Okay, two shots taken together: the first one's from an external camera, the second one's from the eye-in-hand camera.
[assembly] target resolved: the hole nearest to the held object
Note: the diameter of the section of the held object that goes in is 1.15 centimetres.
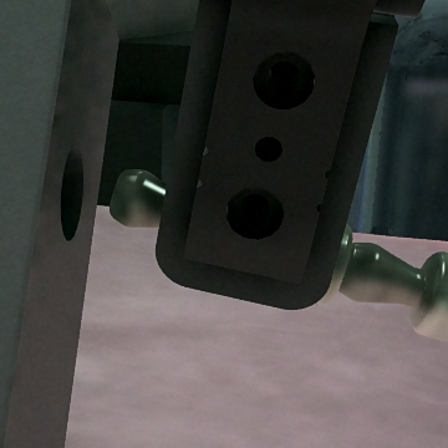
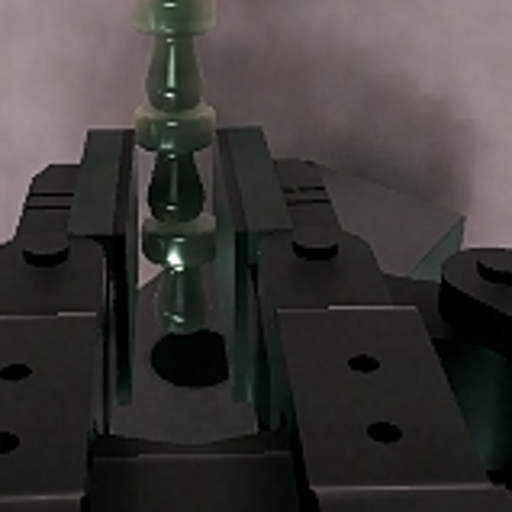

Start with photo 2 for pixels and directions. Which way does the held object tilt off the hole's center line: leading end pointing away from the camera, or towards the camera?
towards
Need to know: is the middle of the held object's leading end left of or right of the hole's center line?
left
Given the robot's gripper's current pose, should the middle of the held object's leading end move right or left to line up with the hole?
right
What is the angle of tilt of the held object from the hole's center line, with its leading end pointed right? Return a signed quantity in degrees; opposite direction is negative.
1
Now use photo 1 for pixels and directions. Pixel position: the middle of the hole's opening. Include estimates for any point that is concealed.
[72, 193]
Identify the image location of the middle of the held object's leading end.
[114, 192]
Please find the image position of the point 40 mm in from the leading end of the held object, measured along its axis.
[400, 278]
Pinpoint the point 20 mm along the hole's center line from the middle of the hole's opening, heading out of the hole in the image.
[216, 204]
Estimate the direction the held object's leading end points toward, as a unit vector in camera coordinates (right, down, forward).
[-0.94, -0.29, 0.16]
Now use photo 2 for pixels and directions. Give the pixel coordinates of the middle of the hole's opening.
[195, 357]
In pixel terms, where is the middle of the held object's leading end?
[182, 326]
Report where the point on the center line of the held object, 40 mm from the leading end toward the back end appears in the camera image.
[178, 55]
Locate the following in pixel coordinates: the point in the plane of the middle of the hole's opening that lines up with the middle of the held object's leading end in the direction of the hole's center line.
[182, 357]
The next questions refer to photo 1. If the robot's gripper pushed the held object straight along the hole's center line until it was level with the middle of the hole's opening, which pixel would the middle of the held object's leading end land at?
[75, 189]
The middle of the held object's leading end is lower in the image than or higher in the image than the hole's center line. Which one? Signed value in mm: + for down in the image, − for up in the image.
-1
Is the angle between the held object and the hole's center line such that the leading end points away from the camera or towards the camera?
towards
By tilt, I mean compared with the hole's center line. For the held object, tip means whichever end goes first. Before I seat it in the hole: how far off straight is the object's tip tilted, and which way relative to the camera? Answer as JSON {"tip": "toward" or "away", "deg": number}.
{"tip": "toward", "deg": 6}
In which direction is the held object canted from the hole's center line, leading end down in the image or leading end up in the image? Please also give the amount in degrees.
up, 13°
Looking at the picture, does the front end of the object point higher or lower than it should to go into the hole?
higher
